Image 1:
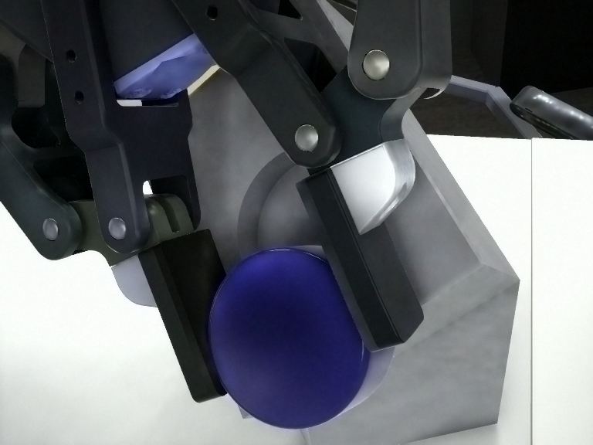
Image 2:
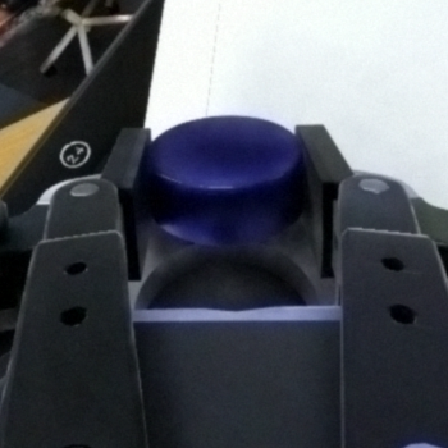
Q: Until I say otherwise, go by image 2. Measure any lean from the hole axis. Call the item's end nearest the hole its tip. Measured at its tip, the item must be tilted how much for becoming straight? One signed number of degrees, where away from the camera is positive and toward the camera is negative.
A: +12°
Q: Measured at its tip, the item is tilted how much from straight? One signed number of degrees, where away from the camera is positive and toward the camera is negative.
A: -12°
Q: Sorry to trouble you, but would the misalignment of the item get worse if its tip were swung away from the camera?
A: No
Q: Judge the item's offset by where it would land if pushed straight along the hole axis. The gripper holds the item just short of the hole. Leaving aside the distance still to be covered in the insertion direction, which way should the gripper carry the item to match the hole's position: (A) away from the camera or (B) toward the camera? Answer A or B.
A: B
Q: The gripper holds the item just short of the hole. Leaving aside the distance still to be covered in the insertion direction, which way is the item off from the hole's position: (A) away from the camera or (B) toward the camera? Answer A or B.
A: A
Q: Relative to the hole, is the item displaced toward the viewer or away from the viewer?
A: Away from the viewer
